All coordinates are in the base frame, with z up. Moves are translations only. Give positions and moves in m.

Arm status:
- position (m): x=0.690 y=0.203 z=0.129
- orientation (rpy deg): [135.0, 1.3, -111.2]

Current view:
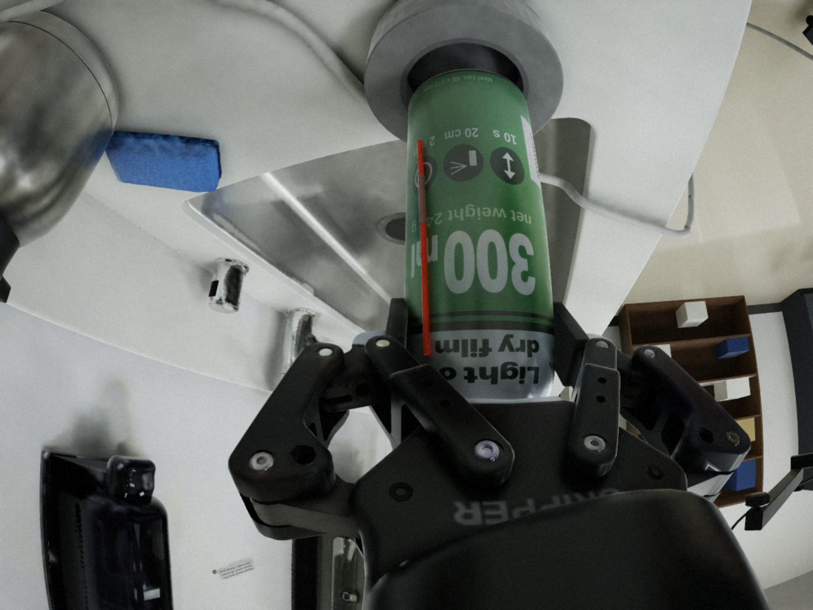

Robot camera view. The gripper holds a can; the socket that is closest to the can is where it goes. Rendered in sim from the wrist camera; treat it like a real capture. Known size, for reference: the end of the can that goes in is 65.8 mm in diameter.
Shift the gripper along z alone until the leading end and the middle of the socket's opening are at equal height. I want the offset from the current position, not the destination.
x=0.000 y=0.000 z=-0.009
